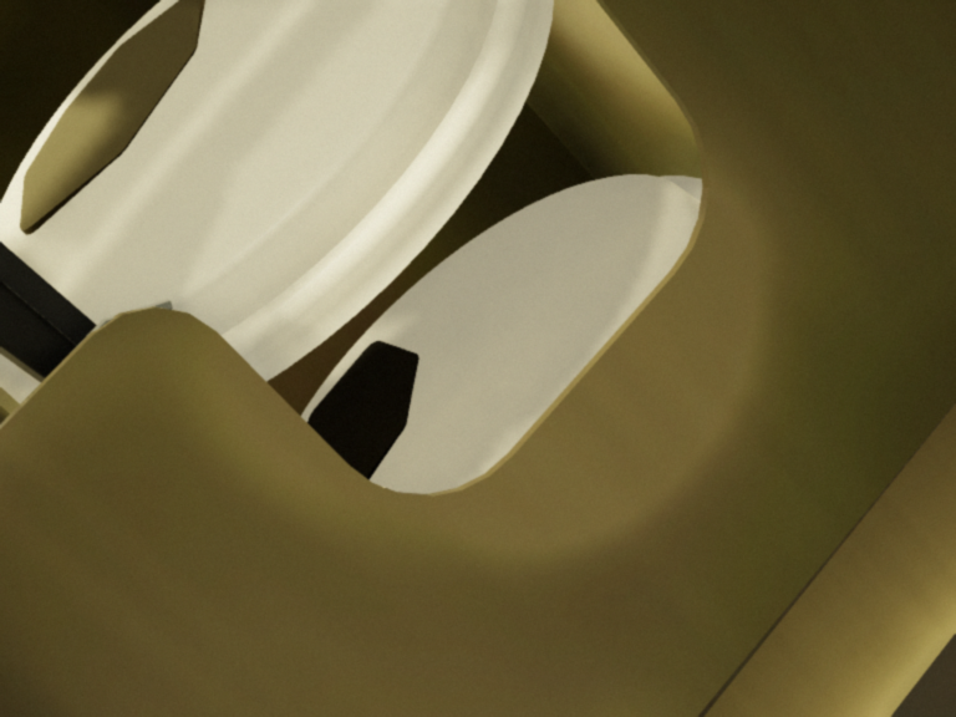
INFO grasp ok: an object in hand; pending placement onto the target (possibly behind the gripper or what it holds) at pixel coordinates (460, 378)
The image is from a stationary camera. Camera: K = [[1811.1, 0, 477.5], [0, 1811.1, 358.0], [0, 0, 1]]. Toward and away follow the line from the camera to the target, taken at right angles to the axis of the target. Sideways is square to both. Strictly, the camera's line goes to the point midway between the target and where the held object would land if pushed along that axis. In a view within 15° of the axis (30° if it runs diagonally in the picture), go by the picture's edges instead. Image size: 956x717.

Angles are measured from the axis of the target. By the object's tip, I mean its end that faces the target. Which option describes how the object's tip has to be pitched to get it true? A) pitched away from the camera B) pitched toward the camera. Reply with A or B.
B

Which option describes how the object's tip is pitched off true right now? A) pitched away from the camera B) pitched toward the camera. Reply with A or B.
A
